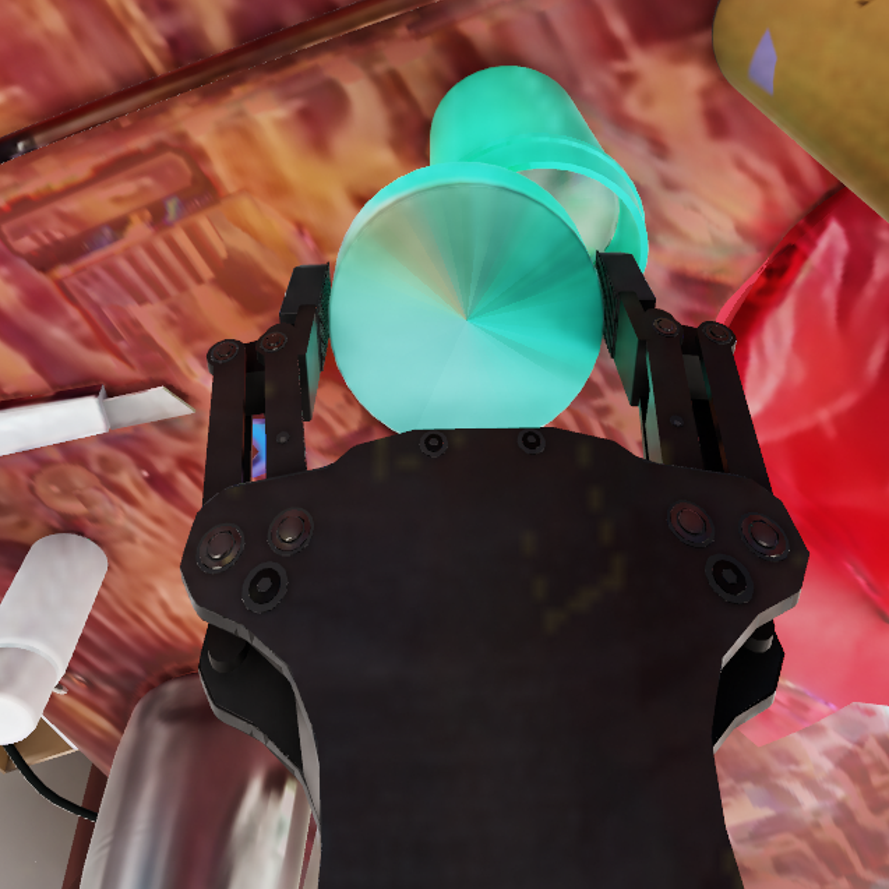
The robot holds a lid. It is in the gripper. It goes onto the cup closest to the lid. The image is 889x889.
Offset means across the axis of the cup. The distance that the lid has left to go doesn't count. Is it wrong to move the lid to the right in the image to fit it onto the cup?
No
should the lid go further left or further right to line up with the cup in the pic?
further right
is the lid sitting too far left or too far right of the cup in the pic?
too far left
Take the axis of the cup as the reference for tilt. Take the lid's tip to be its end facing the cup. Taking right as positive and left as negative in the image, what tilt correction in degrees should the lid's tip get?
2.1°
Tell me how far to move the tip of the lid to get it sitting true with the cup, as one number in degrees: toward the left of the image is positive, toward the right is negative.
-2.1°
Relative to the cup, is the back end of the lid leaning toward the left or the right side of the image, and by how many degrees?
Toward the right side, 2.1 degrees
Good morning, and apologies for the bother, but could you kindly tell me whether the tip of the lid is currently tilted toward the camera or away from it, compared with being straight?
Away
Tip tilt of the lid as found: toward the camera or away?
As found, the tip is tilted 13.5° away from the camera.
